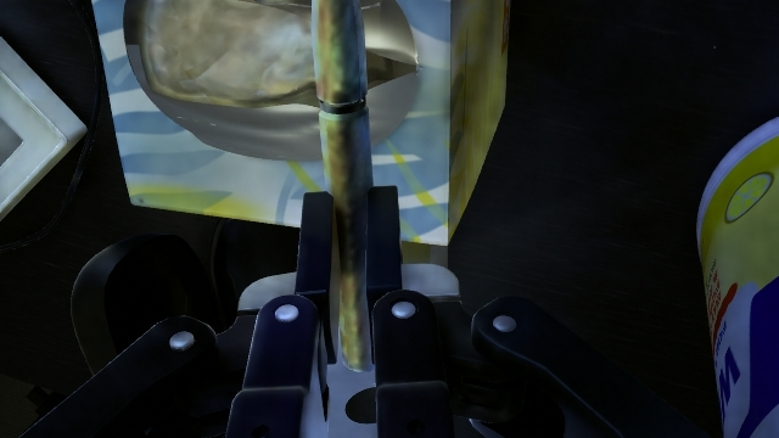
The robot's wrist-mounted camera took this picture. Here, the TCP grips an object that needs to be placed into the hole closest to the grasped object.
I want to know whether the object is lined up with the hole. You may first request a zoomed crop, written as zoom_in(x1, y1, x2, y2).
zoom_in(280, 178, 540, 438)
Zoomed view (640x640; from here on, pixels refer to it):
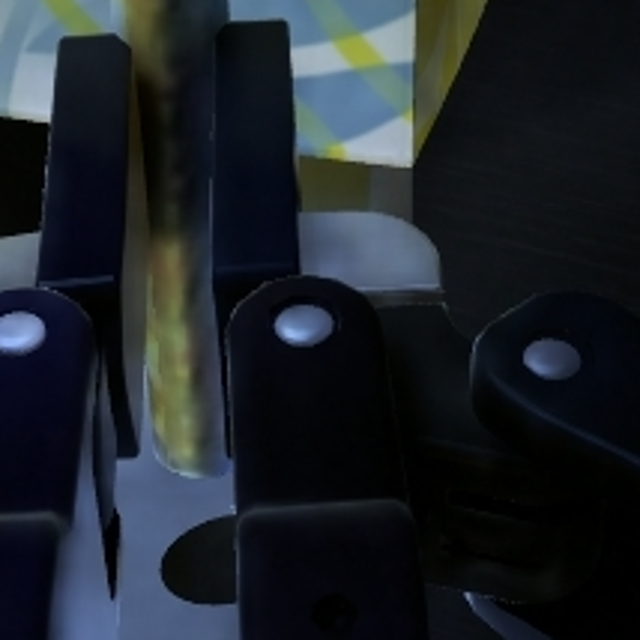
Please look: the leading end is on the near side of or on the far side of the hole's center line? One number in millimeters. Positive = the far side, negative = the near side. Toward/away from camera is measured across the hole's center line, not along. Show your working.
Leading end at x=204, y=450, hole at x=229, y=558
Gap along the axis ≈ 16.9 mm
Pushed straight in, it lands at x=232, y=573
Its miss has a component of 15.2 px to the near side
Scale that way ≈ 5.52 px/mm
Offset = 15.2 / 5.52 = 2.8 mm
Final answer: -2.8
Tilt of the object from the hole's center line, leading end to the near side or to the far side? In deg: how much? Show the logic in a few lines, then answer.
If it were straight, the object would be seen about 56° from end-on
It's seen about 49° from end-on
Its back end leans 56 - 49 = 7° to the near side, so its leading end points to the far side
Final answer: far side, 7°
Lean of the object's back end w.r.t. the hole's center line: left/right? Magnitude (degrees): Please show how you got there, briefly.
Leading end at x=204, y=450
50 mm back along its center line: x=173, y=50
If it were straight, that would be at x=111, y=32
The difference has a component of 55.5 px right
At about 10.34 px/mm, that's 55.5 / 10.34 = 5.4 mm
Its back end leans asin(5.4 / 50) = 6° that way, so its leading end points left
Final answer: right, 6°
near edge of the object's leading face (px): x=211, y=484
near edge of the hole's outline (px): x=239, y=602
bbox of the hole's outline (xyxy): [159, 513, 298, 605]
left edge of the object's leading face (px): x=153, y=457
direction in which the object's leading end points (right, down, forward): [0.04, 0.86, 0.52]
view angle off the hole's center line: 53°
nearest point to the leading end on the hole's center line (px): x=201, y=436
